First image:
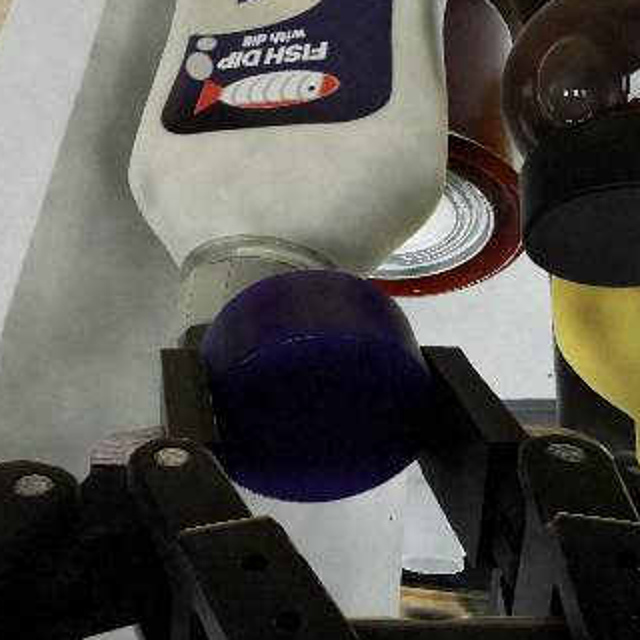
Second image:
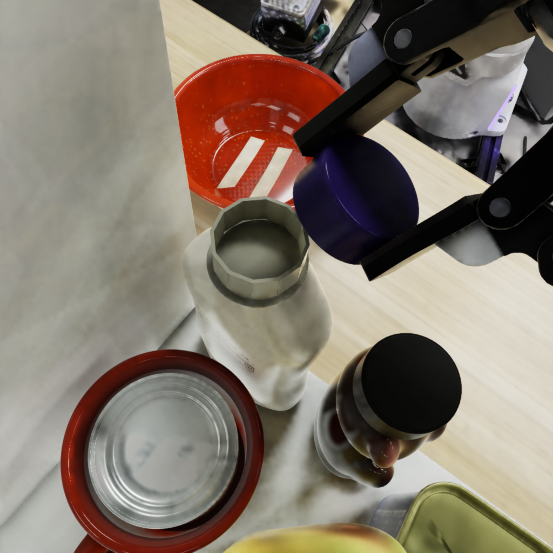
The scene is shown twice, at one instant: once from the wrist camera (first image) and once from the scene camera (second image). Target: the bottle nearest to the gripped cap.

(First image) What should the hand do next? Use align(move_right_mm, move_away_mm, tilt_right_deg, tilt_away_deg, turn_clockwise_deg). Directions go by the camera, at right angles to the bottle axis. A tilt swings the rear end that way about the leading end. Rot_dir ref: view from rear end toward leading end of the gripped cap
align(-10.3, 26.7, -12, 24, 0)
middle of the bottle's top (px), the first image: (251, 357)
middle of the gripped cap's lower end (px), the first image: (303, 358)
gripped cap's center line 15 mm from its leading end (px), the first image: (316, 415)
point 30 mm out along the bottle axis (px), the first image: (230, 489)
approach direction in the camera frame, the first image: [0.19, -0.85, 0.49]
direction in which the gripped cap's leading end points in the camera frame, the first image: [-0.02, -0.58, 0.81]
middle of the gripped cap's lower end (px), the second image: (341, 211)
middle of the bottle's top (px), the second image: (259, 237)
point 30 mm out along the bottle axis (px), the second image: (263, 190)
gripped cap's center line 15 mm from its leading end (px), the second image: (369, 189)
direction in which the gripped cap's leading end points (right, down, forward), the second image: [-0.51, 0.38, 0.77]
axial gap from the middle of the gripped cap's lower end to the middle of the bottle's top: 12 mm
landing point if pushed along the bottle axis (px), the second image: (336, 228)
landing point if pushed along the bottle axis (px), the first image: (310, 305)
